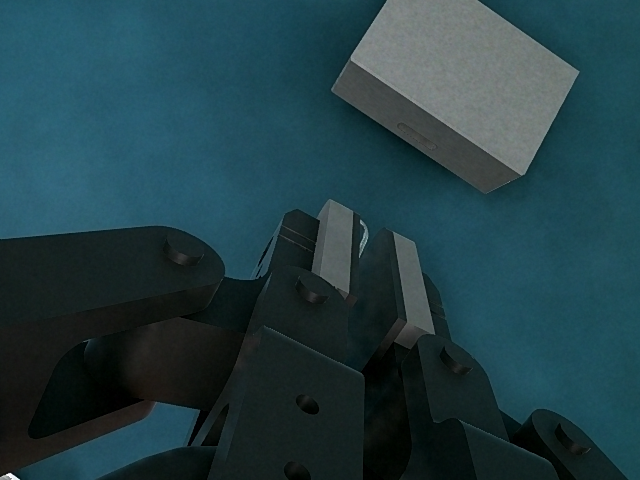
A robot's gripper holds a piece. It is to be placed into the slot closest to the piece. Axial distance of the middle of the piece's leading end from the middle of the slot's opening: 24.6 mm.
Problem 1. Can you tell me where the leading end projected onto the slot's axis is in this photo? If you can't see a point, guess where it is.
(365, 223)
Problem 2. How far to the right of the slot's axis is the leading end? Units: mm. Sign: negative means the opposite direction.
-2
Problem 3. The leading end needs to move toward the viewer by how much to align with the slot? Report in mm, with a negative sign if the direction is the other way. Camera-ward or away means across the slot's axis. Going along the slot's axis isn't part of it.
-1
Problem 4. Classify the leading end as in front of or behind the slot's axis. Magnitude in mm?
In front, 1 mm
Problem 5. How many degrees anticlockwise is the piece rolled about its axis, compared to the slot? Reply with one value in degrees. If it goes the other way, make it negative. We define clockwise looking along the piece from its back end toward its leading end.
-2
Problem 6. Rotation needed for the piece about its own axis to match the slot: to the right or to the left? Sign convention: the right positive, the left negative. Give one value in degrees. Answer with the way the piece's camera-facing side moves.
-2
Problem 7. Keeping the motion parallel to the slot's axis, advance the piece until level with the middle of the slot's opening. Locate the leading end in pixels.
(410, 131)
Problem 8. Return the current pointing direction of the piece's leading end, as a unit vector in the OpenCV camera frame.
[0.39, -0.82, 0.42]
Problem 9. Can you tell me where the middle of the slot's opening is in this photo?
(417, 136)
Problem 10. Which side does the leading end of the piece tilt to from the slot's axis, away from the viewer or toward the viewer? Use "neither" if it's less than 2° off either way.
Away
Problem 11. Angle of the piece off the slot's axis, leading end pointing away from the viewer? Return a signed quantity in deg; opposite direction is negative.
10
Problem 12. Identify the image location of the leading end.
(358, 218)
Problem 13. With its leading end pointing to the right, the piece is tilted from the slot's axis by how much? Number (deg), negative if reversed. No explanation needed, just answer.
-6
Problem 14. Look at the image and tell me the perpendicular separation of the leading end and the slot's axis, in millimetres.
2 mm
